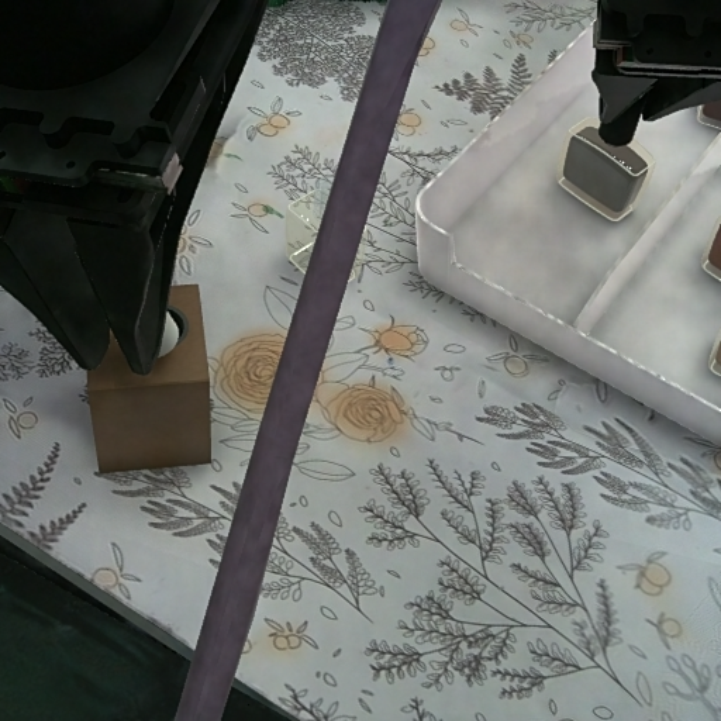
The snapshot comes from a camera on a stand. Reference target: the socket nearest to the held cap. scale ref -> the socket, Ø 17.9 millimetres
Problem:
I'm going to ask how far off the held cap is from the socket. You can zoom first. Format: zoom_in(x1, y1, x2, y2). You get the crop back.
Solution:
zoom_in(80, 260, 240, 420)
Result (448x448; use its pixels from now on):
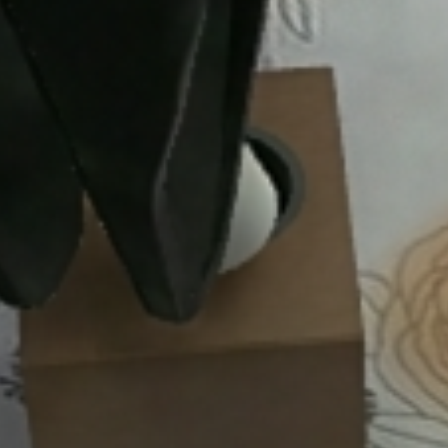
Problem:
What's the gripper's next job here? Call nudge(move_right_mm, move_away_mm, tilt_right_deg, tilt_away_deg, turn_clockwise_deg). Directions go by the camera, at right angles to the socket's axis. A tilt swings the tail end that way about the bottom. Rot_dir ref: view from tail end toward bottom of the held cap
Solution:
nudge(0.4, 10.2, 17, 8, 0)
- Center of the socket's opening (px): (218, 187)
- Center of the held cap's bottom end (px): (216, 220)
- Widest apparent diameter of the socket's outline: 149 px
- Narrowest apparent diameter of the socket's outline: 112 px
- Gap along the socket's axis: 6 mm
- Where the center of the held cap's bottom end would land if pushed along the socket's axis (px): (219, 251)
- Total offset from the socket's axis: 10 mm
